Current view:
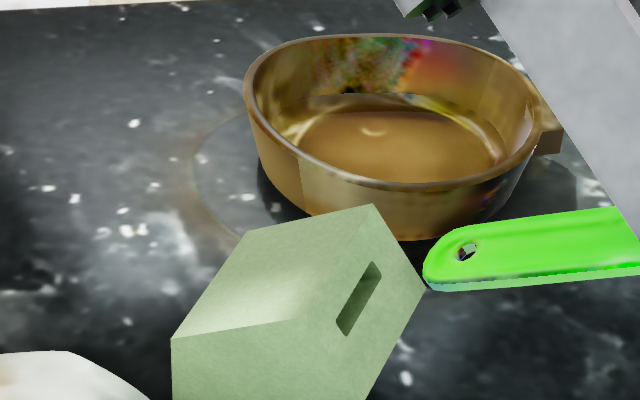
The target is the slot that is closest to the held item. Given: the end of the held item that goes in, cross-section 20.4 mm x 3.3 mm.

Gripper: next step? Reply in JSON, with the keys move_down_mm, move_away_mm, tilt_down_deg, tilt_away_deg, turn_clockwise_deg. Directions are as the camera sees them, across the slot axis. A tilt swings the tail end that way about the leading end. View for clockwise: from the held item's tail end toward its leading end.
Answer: {"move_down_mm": 5.6, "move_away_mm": -12.4, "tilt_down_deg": -3, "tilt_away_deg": 0, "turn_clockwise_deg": 5}
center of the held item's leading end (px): (427, 261)
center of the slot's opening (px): (359, 298)
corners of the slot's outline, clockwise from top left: (372, 259), (382, 275), (346, 338), (334, 321)
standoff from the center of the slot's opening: 12.6 mm
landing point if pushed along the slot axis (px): (385, 269)
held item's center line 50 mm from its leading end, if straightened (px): (616, 227)
